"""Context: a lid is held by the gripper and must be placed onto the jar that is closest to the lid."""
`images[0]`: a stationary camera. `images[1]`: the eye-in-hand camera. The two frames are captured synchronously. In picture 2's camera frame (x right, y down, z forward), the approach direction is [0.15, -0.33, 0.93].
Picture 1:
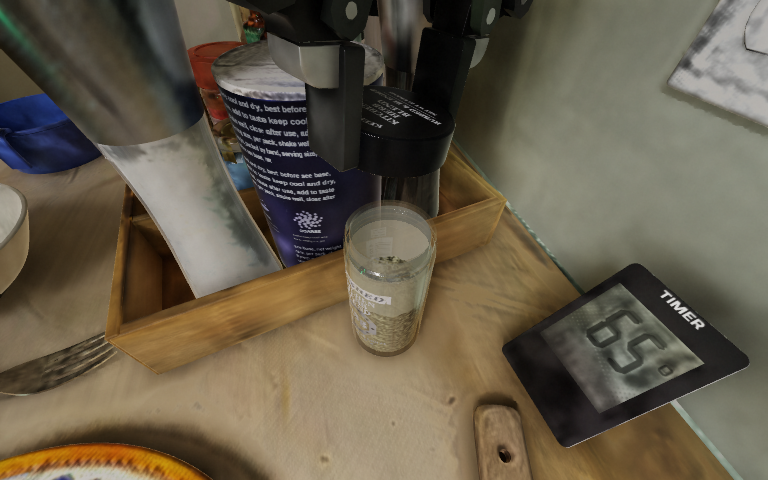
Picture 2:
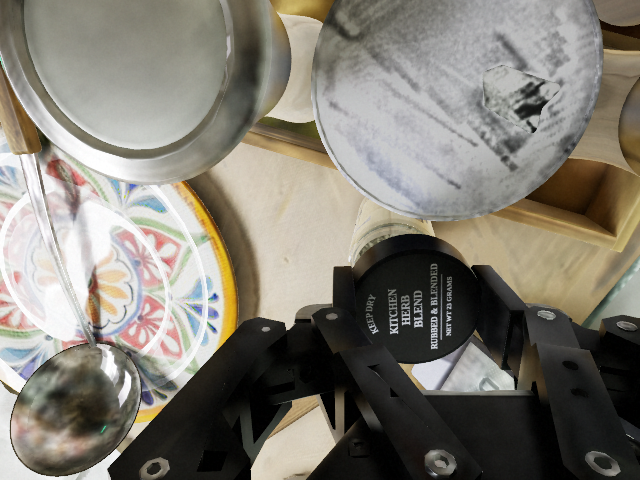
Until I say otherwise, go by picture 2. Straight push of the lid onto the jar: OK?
No. Swing the lid's rear end 7 degrees to the left and 4 degrees nearer to the camera, pivoting on its leading end. Shift the lid 5.8 mm to the left and 9.1 mm further from the camera. Then guide it straight on.

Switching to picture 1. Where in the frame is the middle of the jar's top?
(390, 229)

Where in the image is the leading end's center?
(387, 143)

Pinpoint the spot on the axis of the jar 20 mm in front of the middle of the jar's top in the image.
(392, 196)

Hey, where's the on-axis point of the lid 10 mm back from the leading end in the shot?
(391, 119)

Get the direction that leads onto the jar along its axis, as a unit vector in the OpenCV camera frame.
[-0.02, 0.68, 0.73]

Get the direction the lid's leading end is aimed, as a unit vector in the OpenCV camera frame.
[-0.15, 0.70, 0.70]

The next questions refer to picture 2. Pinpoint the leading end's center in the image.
(408, 291)

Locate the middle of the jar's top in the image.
(394, 273)

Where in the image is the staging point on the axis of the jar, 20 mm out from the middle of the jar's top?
(394, 291)

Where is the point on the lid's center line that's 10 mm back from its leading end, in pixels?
(413, 304)

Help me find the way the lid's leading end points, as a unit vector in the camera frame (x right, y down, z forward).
[0.02, -0.39, 0.92]

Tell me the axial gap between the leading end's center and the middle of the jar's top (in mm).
38.8 mm

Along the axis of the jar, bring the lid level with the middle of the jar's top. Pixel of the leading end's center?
(405, 255)

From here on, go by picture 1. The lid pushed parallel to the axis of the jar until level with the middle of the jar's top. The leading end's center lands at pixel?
(384, 214)
